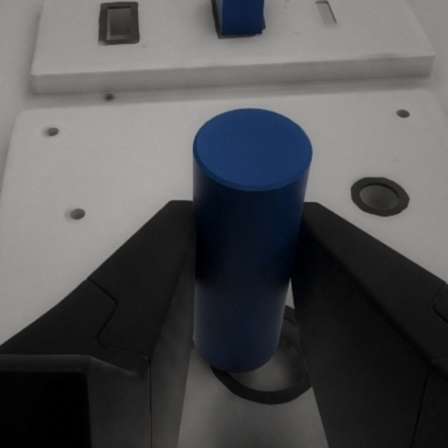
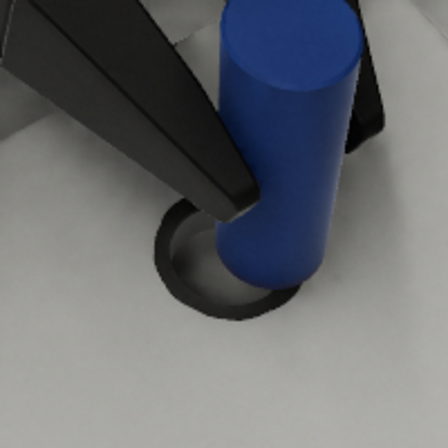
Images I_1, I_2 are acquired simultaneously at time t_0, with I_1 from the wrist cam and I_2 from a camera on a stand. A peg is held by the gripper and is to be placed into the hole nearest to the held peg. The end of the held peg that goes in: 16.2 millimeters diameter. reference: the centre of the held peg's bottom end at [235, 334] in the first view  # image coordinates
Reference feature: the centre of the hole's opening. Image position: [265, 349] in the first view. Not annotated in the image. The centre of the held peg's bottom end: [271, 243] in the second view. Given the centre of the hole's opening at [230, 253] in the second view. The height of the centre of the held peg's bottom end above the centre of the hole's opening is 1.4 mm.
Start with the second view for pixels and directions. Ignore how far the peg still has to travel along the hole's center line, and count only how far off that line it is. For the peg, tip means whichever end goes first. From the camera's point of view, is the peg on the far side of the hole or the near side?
The far side
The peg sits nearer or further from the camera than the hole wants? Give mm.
Further, 2.2 mm.
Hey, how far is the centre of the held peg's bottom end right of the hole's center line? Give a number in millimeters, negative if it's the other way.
5.6
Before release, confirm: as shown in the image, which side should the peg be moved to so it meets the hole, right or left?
Left
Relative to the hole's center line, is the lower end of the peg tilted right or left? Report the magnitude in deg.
2.1° right
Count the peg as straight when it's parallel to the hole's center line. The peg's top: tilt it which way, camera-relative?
Toward the camera.
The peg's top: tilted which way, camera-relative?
Away from the camera.
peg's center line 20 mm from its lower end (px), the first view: [240, 272]
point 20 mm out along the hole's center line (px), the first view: [273, 284]
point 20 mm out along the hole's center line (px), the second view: [238, 184]
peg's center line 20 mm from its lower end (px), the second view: [279, 169]
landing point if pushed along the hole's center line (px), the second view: [270, 247]
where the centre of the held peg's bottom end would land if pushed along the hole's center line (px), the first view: [235, 338]
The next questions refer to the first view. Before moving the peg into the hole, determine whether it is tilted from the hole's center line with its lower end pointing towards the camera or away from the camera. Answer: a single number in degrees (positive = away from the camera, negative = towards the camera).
2.5
